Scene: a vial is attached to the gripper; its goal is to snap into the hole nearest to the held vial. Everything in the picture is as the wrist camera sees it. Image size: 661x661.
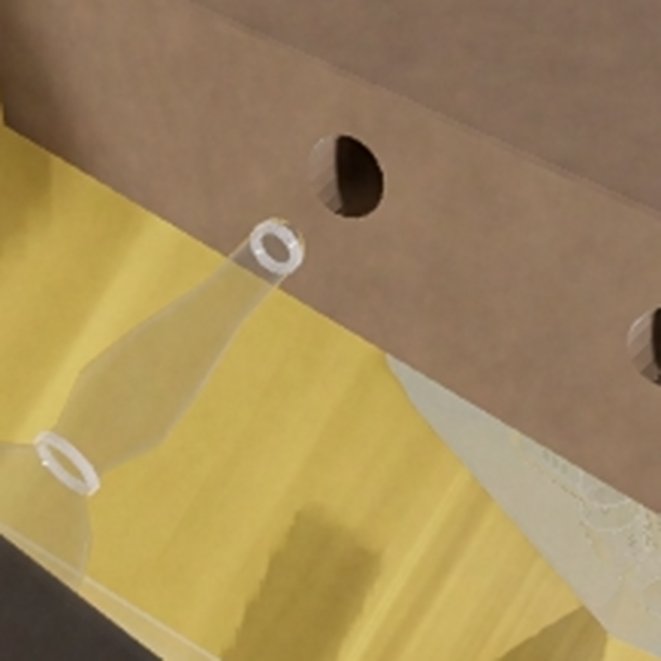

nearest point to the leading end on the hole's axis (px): (269, 243)
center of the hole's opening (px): (344, 177)
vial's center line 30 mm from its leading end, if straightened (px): (65, 428)
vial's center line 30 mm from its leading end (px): (82, 447)
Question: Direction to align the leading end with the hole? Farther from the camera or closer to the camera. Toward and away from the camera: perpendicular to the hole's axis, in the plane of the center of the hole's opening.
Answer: farther
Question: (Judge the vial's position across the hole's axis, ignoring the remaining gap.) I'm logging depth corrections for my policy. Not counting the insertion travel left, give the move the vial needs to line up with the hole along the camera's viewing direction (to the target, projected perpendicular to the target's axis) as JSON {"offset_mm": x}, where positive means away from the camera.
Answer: {"offset_mm": 3.9}
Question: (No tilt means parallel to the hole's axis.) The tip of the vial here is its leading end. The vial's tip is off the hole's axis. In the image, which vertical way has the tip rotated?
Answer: Up
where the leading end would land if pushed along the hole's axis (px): (372, 160)
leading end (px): (295, 228)
